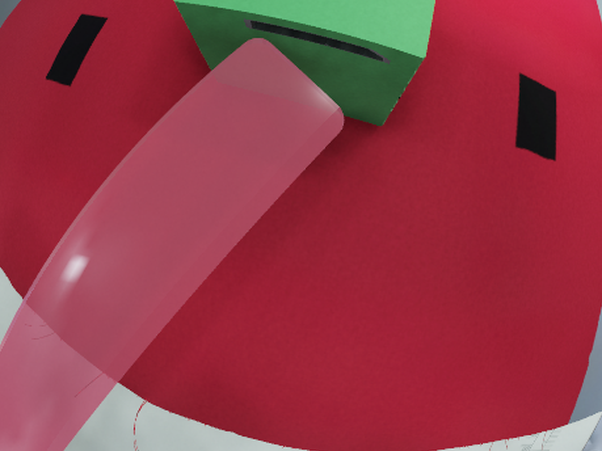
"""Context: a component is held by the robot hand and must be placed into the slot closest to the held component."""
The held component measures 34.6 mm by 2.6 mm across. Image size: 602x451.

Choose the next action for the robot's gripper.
Tilt the component's back end 25.6 degrees right, pivoting on its leading end. Twist it 10.8 degrees counterclockwise, as seen from its back end. Move the component 7.0 mm to the near side. Then slide it straight in.
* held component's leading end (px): (303, 75)
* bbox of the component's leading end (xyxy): [261, 34, 347, 117]
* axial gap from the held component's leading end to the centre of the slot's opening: 7.6 mm
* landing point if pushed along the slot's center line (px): (312, 52)
